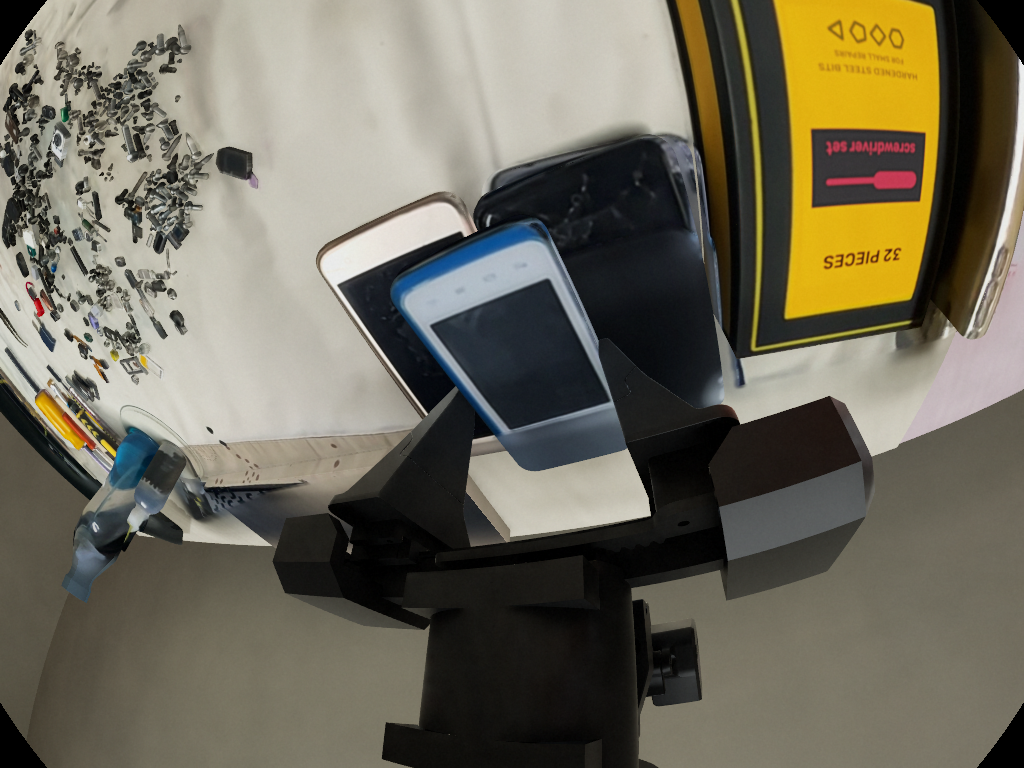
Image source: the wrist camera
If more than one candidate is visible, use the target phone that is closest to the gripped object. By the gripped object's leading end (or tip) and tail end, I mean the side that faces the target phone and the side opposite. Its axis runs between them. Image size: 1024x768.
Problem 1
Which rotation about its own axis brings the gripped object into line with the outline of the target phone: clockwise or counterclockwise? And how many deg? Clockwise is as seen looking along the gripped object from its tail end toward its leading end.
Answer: Clockwise, 1 deg
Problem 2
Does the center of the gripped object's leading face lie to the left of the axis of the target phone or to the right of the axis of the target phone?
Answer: Left
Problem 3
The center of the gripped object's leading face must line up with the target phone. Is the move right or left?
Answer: Right
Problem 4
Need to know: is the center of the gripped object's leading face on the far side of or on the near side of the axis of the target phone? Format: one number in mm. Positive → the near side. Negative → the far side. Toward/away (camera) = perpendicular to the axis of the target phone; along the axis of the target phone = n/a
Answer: -12.1
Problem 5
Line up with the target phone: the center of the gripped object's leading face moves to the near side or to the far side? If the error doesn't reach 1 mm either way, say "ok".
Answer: Near side
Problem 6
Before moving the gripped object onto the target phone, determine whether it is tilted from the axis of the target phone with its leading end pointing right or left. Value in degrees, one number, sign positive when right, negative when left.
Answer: 0
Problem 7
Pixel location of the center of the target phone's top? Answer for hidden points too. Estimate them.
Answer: [625, 323]
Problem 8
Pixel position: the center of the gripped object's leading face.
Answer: [530, 362]
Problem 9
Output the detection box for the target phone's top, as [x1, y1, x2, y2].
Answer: [462, 130, 727, 444]
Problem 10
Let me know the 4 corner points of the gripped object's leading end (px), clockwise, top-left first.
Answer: [388, 273], [535, 204], [636, 431], [526, 459]
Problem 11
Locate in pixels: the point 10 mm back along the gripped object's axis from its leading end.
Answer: [529, 378]
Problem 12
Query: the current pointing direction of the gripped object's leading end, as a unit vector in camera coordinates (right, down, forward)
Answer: [0.06, -0.69, 0.72]
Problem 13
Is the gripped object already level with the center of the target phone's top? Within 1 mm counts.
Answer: No
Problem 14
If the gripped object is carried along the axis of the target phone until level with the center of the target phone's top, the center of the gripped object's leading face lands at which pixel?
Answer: [530, 353]
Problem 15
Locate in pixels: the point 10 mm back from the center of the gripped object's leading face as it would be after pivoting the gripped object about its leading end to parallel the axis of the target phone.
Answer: [529, 378]
